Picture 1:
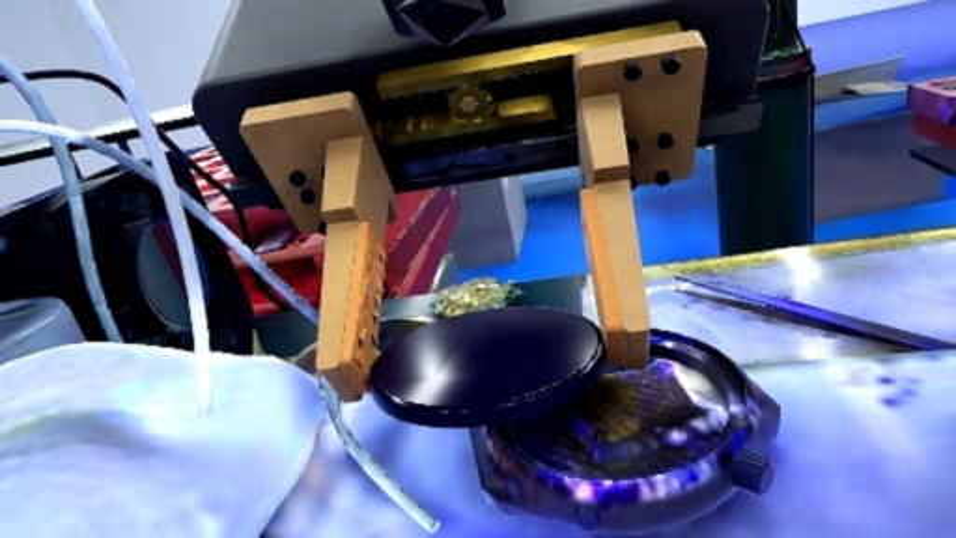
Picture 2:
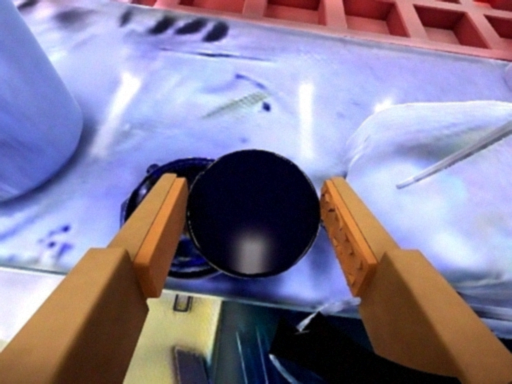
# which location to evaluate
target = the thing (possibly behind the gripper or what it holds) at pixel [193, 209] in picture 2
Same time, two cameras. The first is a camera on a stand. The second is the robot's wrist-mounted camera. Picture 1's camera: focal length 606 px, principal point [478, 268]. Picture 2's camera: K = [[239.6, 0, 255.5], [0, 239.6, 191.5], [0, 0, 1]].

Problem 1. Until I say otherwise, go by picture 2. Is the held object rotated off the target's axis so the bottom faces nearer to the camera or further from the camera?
further

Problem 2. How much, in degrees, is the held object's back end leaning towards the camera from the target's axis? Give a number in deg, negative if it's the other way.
6.2

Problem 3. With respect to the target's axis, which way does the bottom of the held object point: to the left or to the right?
right

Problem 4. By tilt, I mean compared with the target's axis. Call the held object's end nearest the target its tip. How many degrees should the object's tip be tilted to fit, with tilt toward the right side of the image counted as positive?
-3.1°

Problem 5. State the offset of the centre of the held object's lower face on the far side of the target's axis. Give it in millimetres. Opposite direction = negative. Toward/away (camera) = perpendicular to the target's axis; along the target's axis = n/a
-6.6

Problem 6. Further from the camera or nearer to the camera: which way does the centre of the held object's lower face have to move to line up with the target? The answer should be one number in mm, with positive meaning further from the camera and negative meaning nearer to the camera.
6.6
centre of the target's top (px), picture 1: [612, 399]
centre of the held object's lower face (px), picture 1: [487, 362]
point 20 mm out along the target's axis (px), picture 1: [598, 304]
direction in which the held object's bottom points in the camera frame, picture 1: [0.16, 0.95, 0.28]
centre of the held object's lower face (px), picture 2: [253, 209]
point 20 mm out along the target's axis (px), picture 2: [184, 181]
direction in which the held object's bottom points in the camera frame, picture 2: [-0.05, 0.38, 0.92]
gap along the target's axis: 9.6 mm
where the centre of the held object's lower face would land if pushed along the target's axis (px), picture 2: [251, 219]
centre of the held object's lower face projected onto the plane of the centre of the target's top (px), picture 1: [497, 404]

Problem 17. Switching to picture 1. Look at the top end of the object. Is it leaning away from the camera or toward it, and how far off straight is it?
Away from the camera, 6.4 degrees

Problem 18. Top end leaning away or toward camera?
away
